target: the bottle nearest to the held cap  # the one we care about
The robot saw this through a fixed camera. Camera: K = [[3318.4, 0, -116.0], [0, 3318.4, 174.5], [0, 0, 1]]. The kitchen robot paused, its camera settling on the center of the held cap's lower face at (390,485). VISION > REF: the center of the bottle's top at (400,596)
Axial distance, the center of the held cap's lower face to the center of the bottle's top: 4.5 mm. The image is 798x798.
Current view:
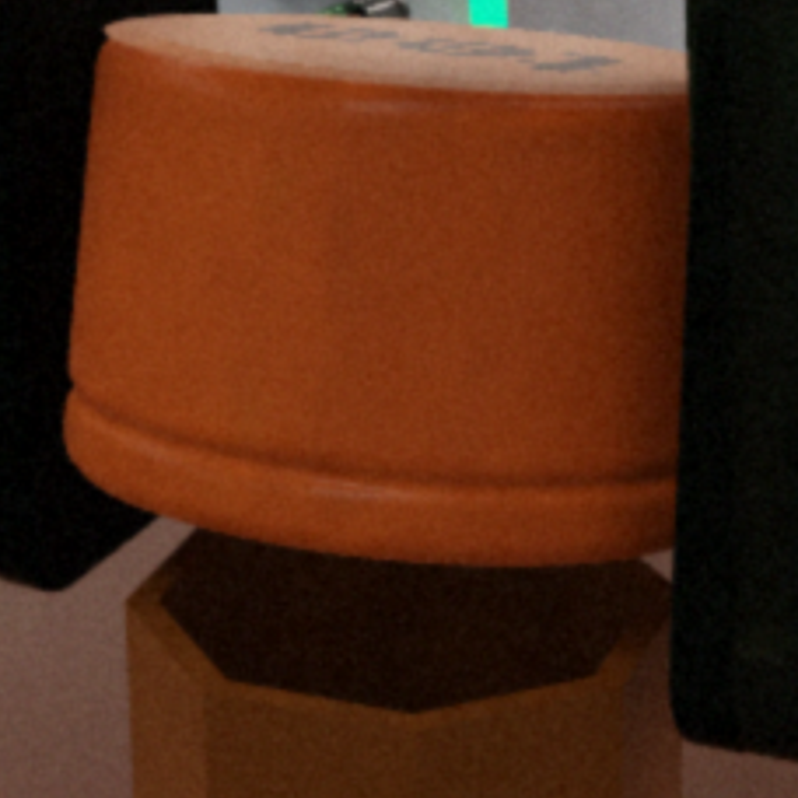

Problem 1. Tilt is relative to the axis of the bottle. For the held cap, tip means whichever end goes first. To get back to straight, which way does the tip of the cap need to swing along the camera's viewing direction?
Away from the camera

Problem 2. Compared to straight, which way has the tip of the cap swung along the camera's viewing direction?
Toward the camera

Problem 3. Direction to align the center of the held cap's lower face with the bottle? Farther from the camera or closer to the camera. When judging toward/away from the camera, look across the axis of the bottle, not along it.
Closer

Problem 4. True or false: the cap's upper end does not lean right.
false

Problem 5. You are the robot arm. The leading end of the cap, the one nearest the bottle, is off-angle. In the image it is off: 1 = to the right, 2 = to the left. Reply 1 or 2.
2
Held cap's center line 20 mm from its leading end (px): (425,65)
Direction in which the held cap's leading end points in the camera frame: [-0.06, 0.99, 0.15]
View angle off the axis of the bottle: 64°
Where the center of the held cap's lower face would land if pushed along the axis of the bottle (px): (392,572)
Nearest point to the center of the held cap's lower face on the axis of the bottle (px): (399,508)
